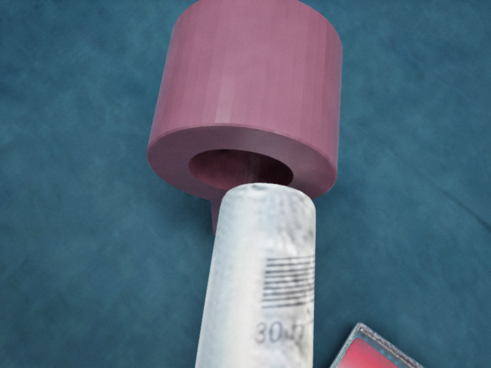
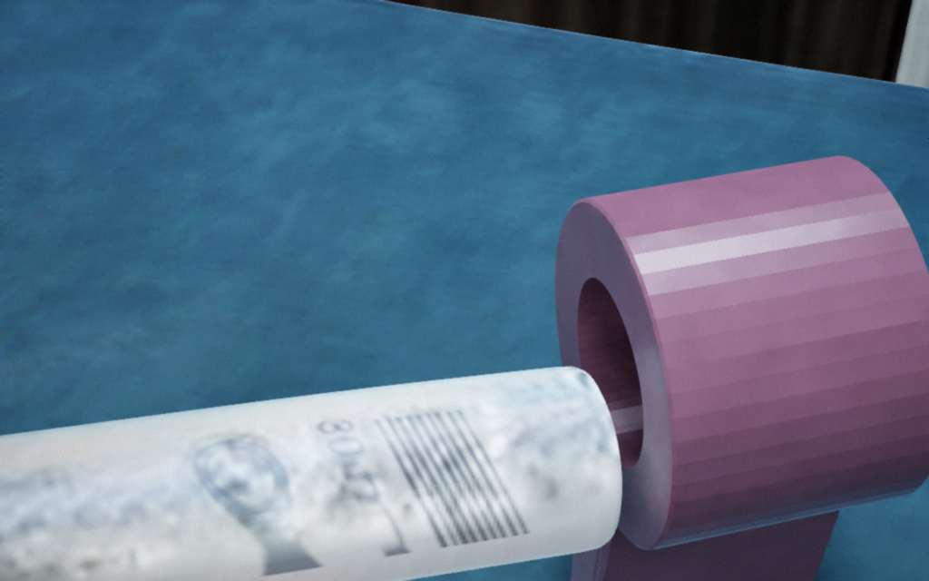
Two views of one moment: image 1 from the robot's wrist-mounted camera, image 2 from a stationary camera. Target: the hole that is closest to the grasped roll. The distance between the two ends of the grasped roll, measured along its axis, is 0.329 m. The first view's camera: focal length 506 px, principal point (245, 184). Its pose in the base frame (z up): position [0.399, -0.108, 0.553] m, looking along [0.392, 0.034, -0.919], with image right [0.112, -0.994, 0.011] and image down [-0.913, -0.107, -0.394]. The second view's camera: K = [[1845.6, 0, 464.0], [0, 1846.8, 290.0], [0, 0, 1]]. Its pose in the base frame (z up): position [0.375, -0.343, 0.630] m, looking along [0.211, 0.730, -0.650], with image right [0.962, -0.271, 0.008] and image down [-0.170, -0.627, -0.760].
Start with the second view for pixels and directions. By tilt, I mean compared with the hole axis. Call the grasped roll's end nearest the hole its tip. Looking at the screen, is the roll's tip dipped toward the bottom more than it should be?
Yes
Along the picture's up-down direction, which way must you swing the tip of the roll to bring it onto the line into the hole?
Upward
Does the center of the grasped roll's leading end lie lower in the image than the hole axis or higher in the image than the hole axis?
Lower
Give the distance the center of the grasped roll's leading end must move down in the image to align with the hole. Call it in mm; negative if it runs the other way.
-14.7
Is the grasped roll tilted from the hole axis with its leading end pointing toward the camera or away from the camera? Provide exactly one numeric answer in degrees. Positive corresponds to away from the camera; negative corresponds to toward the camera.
4
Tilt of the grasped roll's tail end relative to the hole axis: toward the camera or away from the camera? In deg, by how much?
Toward, 4°
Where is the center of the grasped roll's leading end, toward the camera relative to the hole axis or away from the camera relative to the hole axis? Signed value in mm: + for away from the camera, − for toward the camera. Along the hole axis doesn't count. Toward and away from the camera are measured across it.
-0.8
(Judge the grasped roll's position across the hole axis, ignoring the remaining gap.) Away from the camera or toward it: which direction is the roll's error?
Toward the camera.
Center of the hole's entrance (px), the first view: (240, 173)
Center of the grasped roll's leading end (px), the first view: (268, 203)
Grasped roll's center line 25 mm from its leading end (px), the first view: (262, 266)
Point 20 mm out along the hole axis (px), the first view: (234, 225)
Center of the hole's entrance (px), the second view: (609, 374)
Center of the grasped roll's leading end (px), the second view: (591, 456)
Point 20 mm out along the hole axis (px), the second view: (510, 393)
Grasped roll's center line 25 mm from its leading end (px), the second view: (467, 472)
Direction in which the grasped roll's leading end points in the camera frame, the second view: [0.96, -0.10, 0.28]
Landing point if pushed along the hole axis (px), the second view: (625, 449)
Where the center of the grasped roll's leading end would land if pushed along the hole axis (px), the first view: (270, 186)
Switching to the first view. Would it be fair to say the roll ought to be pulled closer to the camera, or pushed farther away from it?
pulled
